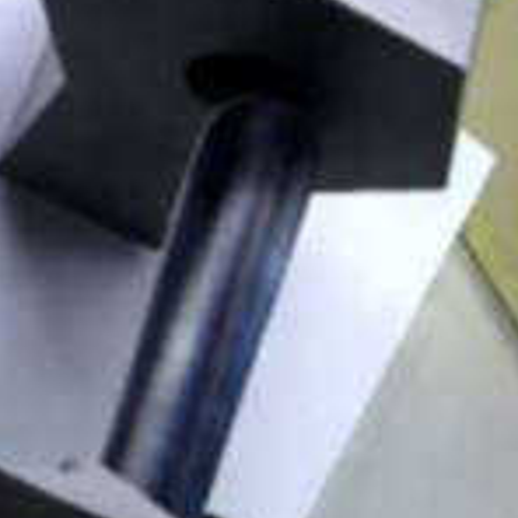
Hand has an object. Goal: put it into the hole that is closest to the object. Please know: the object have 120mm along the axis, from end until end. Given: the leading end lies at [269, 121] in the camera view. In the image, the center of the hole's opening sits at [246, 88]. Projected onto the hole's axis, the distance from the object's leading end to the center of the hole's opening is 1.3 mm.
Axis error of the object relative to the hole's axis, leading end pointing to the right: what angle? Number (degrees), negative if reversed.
1
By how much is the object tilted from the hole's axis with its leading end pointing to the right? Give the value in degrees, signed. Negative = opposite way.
1
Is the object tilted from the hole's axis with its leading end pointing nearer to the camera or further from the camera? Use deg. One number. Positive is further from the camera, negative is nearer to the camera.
0
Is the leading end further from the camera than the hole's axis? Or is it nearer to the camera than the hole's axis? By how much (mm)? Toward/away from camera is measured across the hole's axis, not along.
4.1 mm further
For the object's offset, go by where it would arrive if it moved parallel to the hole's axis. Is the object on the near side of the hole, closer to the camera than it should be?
No
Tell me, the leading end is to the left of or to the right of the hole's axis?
Right
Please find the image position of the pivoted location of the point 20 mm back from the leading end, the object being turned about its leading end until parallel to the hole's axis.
[225, 263]
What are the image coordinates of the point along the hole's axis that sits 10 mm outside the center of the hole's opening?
[224, 157]
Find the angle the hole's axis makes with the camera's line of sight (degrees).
62
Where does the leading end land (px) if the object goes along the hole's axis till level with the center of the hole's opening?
[271, 112]
